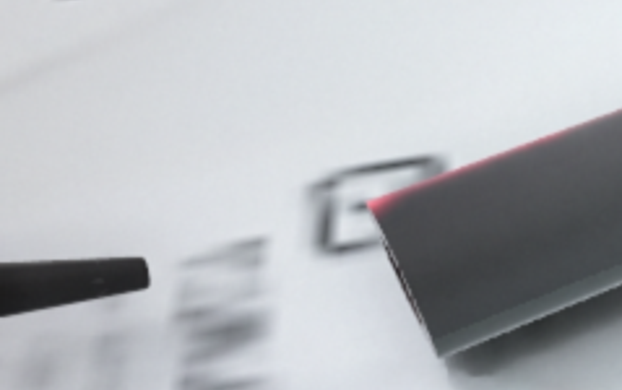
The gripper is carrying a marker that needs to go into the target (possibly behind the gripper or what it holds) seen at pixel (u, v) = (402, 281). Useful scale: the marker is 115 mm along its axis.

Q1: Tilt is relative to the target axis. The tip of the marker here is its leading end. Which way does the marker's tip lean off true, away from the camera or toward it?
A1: Away
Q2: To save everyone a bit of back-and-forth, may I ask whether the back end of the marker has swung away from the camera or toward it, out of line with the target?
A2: Toward
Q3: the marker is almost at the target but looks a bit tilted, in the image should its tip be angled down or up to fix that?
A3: its tip should be angled up.
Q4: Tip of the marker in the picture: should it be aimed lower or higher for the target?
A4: higher
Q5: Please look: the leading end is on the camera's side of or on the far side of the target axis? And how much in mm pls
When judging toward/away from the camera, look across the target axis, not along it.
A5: Unclear from this view: somewhere between 10 mm to the camera's side and 10 mm to the far side. A closer look or another angle would help.
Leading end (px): (147, 272)
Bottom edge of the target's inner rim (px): (423, 327)
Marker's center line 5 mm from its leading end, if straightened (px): (86, 295)
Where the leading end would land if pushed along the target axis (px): (360, 194)
